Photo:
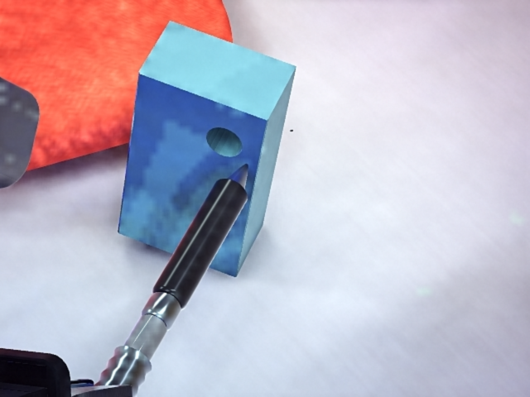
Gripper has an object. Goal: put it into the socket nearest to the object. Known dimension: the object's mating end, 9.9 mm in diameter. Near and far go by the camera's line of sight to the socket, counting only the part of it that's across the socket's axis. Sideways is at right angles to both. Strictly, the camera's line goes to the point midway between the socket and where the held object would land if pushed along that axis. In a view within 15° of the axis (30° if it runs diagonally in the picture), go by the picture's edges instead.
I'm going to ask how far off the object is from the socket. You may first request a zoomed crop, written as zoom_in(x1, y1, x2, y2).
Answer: zoom_in(200, 70, 350, 220)
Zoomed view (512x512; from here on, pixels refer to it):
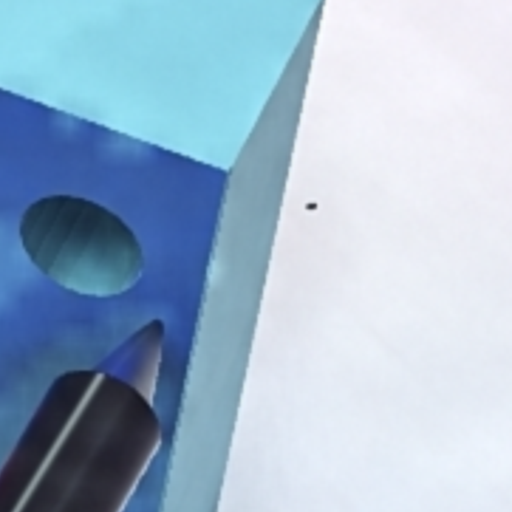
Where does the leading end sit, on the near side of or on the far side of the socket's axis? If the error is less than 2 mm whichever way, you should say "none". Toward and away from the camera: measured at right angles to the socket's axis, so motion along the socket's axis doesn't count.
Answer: Far side
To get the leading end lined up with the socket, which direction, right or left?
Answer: Left
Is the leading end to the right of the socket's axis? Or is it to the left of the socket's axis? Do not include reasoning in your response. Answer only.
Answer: Right
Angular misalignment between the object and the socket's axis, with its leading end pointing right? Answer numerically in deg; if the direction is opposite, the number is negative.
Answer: 2
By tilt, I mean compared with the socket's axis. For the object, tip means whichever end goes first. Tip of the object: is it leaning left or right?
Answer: Right.
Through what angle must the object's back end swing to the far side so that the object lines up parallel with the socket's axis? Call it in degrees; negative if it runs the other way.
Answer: -5
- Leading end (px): (158, 323)
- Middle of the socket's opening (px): (81, 245)
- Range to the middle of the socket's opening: 57.2 cm
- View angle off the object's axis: 53°
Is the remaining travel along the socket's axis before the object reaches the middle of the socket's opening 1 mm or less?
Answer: Yes
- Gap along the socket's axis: 0.8 mm
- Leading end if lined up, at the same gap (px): (77, 252)
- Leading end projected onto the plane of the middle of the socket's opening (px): (161, 317)
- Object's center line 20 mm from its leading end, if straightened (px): (70, 489)
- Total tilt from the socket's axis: 5°
